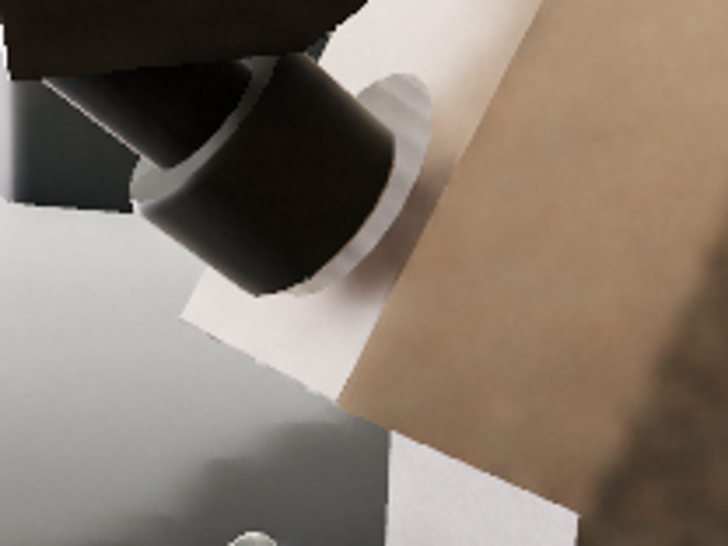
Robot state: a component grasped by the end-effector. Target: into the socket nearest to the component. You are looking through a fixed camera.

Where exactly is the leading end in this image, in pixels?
[323, 213]
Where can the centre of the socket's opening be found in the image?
[347, 181]
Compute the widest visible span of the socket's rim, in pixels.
252 px
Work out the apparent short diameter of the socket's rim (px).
110 px
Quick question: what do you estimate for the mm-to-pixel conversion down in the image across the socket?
9.9
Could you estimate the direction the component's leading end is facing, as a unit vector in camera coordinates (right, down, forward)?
[0.59, 0.56, 0.58]
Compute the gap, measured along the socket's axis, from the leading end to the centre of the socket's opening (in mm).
4.2 mm
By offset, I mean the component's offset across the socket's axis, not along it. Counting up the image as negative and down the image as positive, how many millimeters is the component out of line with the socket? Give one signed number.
+3.9 mm
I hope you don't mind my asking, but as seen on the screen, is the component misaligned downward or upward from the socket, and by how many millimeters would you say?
Downward, 3.9 mm
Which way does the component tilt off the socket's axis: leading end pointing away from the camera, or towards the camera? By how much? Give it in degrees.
Towards, 3 degrees
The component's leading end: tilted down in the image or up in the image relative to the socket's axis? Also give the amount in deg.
Down, 9 degrees
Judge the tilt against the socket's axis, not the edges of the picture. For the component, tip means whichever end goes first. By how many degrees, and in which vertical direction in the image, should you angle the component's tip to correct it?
9° up
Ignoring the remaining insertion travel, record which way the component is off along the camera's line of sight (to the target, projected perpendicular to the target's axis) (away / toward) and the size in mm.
Toward, 8.3 mm
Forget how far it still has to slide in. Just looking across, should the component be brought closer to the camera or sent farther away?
farther away
